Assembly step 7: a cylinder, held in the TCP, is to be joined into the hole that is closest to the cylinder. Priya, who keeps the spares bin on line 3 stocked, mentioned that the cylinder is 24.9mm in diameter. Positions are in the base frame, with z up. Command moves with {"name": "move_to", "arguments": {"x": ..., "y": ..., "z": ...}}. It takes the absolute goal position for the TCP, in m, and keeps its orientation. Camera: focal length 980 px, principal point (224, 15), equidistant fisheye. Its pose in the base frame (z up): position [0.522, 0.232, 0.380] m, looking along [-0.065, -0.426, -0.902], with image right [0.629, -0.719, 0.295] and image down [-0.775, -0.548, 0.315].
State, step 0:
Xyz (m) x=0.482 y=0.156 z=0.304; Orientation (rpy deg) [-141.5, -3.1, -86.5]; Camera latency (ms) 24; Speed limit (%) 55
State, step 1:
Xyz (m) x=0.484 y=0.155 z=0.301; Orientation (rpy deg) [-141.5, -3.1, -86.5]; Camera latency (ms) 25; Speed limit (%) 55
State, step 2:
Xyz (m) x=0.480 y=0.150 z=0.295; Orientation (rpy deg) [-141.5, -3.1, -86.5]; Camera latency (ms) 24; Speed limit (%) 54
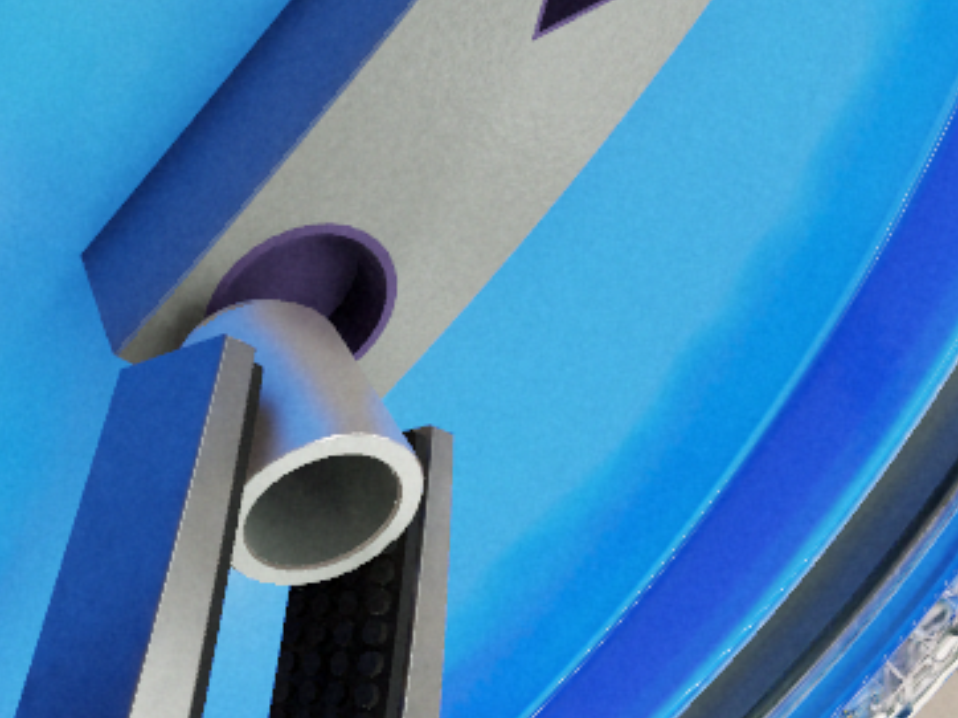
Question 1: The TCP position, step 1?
x=0.484 y=0.155 z=0.301

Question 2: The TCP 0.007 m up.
{"name": "move_to", "arguments": {"x": 0.480, "y": 0.150, "z": 0.302}}

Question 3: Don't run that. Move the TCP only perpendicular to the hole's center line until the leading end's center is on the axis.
{"name": "move_to", "arguments": {"x": 0.489, "y": 0.145, "z": 0.295}}
